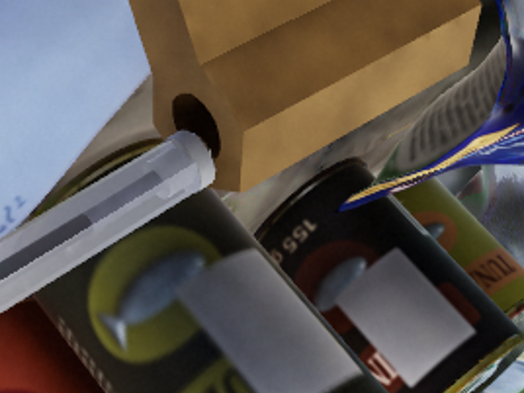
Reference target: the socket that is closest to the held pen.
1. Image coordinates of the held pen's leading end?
[198, 155]

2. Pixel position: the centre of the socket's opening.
[195, 127]

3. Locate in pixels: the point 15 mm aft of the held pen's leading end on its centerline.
[106, 211]

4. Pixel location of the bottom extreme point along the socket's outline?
[213, 161]

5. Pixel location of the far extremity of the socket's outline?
[179, 136]

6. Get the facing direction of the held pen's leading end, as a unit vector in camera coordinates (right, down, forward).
[0.76, -0.47, 0.44]

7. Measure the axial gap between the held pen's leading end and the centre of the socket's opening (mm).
0.6

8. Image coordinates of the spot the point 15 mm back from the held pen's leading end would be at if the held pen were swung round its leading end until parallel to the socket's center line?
[104, 205]

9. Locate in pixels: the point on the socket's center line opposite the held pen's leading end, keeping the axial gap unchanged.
[192, 129]

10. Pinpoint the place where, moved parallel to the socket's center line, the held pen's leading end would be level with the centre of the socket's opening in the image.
[202, 153]

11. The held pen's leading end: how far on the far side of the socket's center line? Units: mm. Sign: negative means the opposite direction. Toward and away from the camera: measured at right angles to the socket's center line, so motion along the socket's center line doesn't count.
1.6

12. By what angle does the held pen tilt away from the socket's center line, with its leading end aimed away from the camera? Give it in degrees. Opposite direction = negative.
-1

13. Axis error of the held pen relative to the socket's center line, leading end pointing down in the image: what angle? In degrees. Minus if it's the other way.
-3

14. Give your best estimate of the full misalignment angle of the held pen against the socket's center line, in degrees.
3
